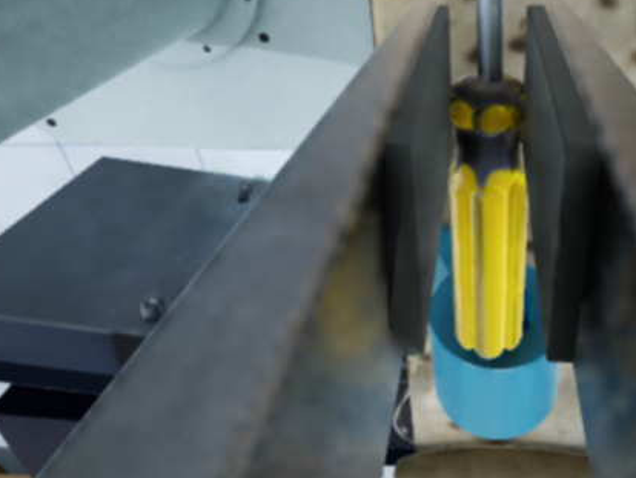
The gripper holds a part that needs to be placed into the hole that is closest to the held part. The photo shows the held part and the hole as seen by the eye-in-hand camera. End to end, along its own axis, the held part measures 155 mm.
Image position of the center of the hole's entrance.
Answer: [496, 307]
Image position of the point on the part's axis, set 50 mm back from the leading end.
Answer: [487, 162]
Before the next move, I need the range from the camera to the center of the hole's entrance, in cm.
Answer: 14.5 cm
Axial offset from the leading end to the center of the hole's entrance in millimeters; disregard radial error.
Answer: 3.6 mm
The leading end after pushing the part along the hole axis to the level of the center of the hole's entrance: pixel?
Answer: [488, 342]
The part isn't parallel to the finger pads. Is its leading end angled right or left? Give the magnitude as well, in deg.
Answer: Right, 1 degree
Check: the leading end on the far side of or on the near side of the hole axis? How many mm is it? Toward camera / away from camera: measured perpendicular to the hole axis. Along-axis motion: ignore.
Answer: Near side, 11.0 mm
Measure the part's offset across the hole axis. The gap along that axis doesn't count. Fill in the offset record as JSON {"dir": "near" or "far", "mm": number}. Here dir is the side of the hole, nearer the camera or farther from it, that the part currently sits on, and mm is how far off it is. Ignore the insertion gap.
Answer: {"dir": "near", "mm": 11.0}
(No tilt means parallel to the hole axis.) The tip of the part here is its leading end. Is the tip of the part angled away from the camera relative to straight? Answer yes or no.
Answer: no
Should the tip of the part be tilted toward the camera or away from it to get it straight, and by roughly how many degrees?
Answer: Away from the camera, 3°
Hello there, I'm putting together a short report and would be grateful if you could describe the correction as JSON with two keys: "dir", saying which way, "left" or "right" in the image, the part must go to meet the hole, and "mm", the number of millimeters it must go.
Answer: {"dir": "right", "mm": 2.1}
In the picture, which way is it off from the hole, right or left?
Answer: left
